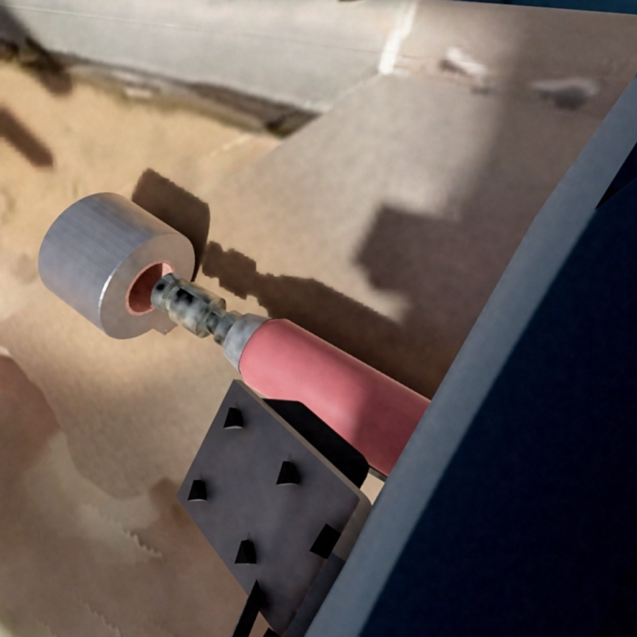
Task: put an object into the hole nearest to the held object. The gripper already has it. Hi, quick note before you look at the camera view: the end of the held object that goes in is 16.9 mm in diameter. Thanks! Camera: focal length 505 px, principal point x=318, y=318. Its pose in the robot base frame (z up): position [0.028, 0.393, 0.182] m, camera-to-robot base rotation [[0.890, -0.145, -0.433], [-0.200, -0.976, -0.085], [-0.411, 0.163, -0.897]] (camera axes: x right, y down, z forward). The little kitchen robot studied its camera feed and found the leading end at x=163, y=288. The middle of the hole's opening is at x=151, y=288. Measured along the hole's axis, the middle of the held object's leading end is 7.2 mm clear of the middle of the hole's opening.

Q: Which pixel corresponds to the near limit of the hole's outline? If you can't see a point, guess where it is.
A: x=137, y=278
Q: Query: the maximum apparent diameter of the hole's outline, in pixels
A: 58 px
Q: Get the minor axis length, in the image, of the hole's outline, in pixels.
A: 32 px
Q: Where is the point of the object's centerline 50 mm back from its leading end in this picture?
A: x=267, y=352
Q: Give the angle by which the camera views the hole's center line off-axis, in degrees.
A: 57°
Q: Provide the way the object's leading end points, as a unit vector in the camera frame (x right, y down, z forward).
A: [-0.83, -0.47, 0.30]
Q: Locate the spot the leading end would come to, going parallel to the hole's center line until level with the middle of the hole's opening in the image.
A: x=150, y=279
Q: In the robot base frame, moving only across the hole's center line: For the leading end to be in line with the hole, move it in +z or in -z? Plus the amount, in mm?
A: -z, 2.5 mm
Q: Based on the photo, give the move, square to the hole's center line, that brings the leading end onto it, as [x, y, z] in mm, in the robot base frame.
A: [-2.8, -3.2, -2.5]
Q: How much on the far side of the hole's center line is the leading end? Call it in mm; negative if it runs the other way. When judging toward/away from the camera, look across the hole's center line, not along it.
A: -4.3
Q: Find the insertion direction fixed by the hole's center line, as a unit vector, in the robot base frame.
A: [-0.76, 0.65, 0.00]
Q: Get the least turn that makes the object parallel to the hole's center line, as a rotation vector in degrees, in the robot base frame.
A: [0, 0, -4]
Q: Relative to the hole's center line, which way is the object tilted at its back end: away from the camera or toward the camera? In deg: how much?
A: toward, 2°
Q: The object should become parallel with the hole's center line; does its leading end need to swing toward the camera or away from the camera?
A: toward
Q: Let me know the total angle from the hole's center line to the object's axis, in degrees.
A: 4°
